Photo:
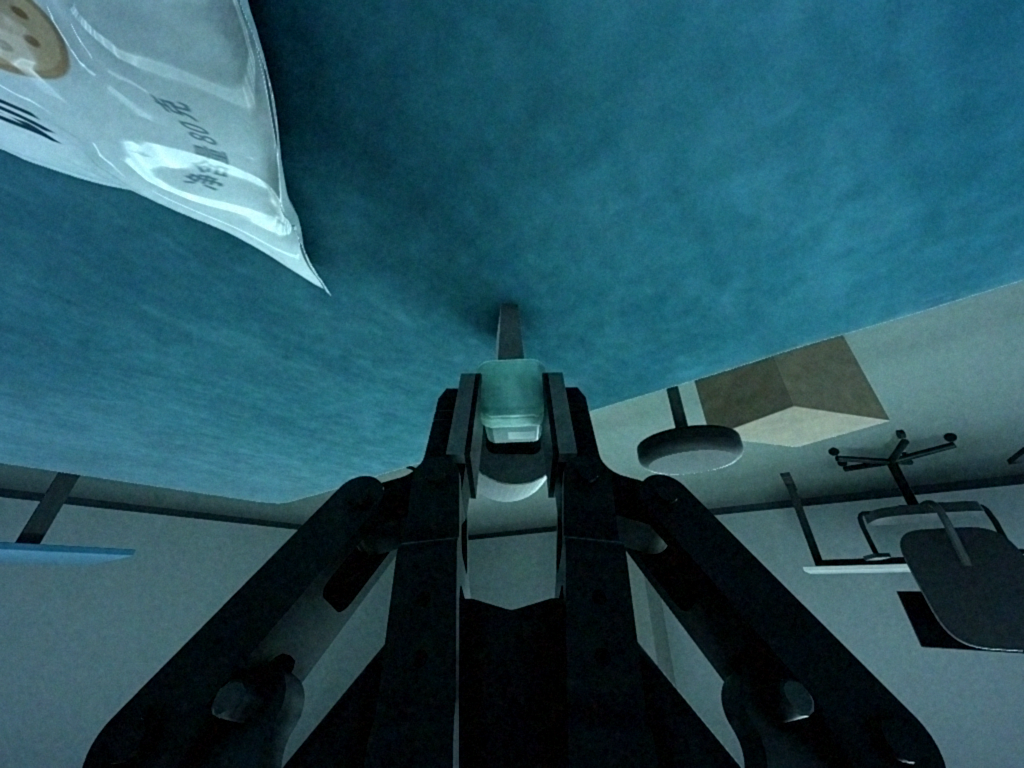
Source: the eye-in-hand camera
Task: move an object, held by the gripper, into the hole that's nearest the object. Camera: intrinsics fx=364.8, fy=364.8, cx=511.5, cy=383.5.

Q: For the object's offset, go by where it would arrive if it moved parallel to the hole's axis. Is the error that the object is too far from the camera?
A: No
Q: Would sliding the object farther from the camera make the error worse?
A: No
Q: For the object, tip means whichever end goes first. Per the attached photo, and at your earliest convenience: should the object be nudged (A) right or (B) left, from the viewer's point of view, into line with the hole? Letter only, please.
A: A
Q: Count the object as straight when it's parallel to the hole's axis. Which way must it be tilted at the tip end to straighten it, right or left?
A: left
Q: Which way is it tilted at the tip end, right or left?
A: right
